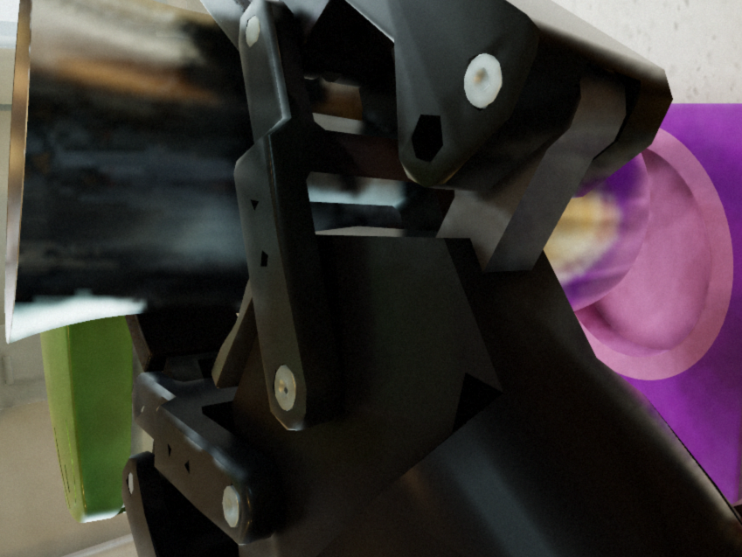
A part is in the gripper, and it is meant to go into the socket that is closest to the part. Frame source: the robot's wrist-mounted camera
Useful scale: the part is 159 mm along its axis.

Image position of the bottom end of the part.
(569, 206)
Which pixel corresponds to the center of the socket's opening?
(620, 250)
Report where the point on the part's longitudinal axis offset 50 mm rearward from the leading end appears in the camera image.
(462, 195)
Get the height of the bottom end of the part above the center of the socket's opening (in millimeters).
21.7 mm
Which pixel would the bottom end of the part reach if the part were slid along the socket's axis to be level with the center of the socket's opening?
(611, 202)
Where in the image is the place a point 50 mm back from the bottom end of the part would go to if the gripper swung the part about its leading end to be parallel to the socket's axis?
(452, 217)
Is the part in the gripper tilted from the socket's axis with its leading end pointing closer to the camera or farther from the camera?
farther
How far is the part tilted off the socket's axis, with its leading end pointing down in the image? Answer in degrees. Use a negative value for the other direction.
+7.3
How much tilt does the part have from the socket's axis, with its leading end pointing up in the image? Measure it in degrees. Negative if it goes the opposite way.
-7.3
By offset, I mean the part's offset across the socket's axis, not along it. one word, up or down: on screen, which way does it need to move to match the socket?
down
